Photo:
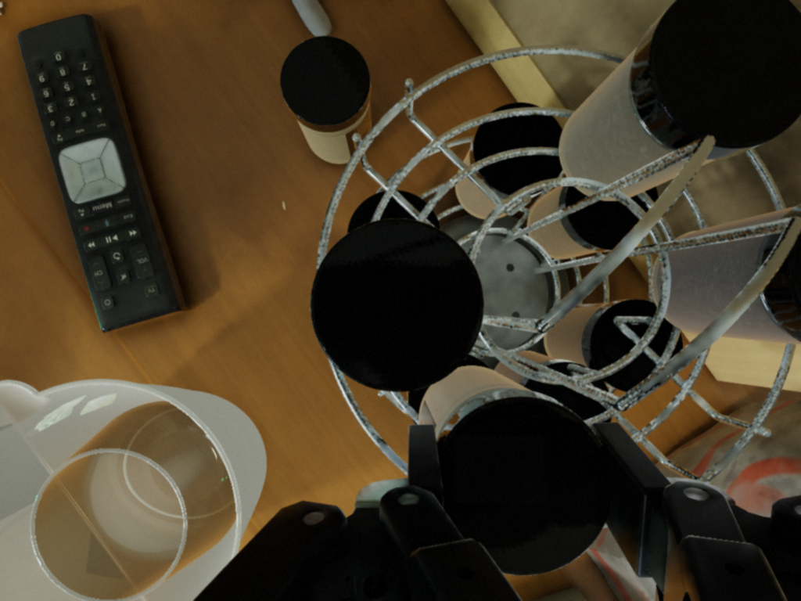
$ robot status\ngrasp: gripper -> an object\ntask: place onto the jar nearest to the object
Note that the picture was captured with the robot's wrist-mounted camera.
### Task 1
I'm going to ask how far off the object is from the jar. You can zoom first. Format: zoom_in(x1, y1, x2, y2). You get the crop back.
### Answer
zoom_in(340, 311, 630, 601)
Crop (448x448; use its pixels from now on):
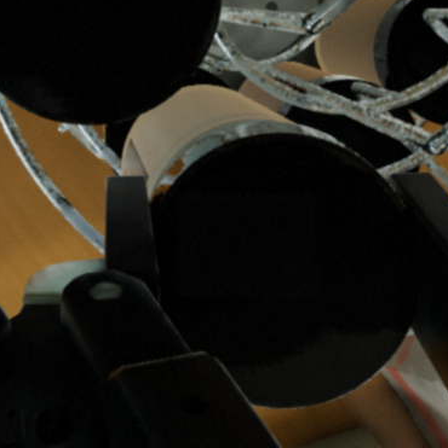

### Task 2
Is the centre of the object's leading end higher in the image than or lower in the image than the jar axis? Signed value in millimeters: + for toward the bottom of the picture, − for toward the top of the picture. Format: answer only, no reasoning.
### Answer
+0.4

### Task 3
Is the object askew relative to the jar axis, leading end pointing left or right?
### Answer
Right

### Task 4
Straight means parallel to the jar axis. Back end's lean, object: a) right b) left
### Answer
b

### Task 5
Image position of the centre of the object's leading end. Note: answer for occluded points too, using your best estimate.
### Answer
(269, 249)

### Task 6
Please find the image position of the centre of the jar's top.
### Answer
(258, 235)

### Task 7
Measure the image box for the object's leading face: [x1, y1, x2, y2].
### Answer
[140, 120, 400, 378]

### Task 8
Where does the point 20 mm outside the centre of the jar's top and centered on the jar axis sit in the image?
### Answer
(283, 267)

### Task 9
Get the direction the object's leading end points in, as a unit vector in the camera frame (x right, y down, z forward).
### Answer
[0.04, 0.00, 1.00]

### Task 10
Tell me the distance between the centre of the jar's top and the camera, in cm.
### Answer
17.8 cm

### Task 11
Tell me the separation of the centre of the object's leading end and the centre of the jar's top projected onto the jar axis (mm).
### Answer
8.3

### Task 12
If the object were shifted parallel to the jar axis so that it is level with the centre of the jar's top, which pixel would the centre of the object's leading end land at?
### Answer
(260, 237)
